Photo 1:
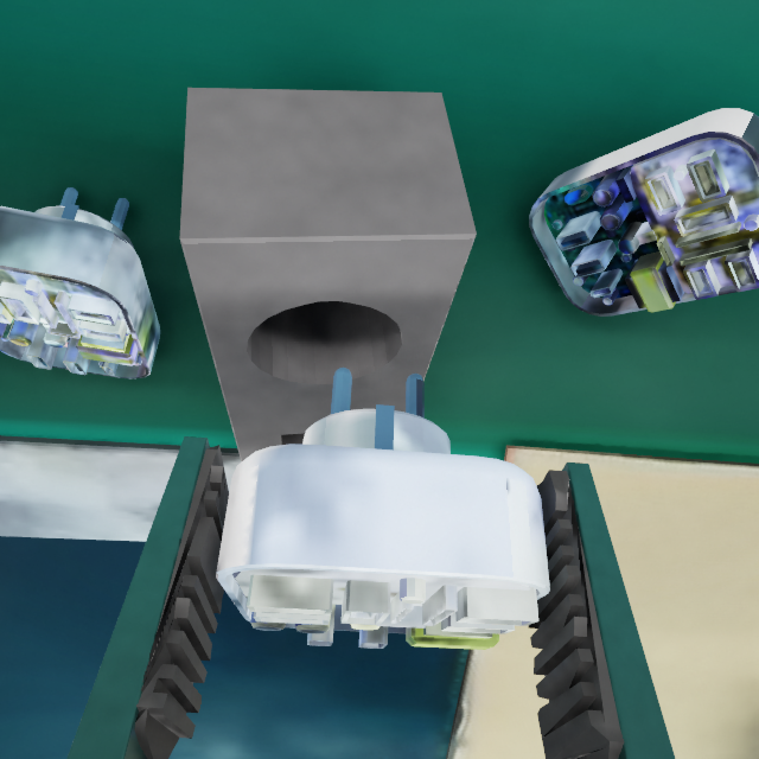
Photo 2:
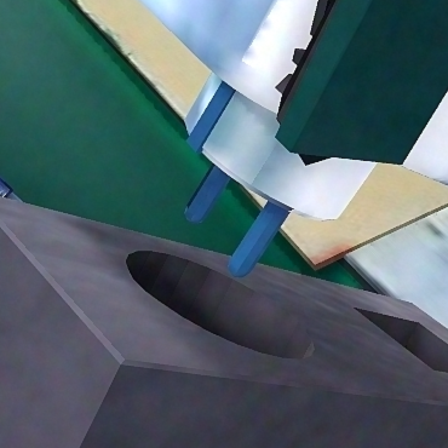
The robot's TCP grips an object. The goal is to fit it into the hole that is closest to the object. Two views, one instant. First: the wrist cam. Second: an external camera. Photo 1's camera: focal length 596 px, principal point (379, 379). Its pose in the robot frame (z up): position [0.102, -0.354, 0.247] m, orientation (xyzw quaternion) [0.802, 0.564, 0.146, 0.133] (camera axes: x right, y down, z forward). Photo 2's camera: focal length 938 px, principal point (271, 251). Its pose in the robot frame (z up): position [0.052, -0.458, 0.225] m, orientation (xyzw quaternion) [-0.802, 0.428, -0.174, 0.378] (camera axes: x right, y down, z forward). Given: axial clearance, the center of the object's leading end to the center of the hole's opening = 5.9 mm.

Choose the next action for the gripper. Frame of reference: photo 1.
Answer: Swing the object's back end 8° right, pivoting on its leading end. Move the object 13.2 mm left and 5.6 mm towards the camera. Then guide it straight in.
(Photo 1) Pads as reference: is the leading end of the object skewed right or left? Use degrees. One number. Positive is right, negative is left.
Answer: -1
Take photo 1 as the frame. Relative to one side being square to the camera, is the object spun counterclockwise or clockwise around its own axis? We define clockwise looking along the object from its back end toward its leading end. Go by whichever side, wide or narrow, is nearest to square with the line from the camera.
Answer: clockwise
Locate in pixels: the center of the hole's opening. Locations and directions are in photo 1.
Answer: (326, 347)
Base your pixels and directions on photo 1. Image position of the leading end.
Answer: (379, 372)
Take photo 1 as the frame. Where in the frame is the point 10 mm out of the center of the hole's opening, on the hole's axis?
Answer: (328, 381)
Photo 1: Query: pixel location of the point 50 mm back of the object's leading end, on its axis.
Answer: (371, 567)
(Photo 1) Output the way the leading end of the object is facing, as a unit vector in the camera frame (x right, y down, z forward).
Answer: [0.03, -0.87, 0.49]
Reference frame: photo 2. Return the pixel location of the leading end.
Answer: (211, 246)
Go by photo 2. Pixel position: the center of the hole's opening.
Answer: (221, 302)
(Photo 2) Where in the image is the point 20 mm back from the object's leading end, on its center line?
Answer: (263, 166)
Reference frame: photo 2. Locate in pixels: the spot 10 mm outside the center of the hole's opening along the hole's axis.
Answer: (245, 256)
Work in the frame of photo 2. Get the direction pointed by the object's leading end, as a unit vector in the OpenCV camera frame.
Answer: [-0.53, 0.79, 0.31]
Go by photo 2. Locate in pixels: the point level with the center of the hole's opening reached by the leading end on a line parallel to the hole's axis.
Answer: (199, 271)
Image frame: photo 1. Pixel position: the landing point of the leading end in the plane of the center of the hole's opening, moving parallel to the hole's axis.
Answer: (377, 353)
